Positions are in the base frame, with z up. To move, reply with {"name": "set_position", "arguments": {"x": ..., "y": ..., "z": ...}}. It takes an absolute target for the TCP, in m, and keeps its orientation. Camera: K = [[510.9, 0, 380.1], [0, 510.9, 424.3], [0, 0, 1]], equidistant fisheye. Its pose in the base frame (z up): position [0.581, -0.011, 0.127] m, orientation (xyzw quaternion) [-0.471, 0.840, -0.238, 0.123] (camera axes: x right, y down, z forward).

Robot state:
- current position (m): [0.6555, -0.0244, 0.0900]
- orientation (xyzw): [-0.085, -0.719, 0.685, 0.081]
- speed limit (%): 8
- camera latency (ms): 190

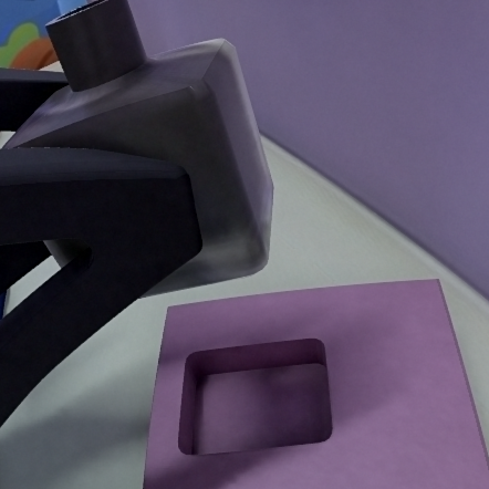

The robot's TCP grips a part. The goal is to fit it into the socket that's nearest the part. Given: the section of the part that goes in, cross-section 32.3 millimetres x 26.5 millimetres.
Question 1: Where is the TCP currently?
[0.6555, -0.0244, 0.0900]

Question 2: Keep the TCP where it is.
{"name": "set_position", "arguments": {"x": 0.6555, "y": -0.0244, "z": 0.0900}}

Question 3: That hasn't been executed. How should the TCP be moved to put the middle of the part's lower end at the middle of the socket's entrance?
{"name": "set_position", "arguments": {"x": 0.6542, "y": -0.0283, "z": 0.0435}}
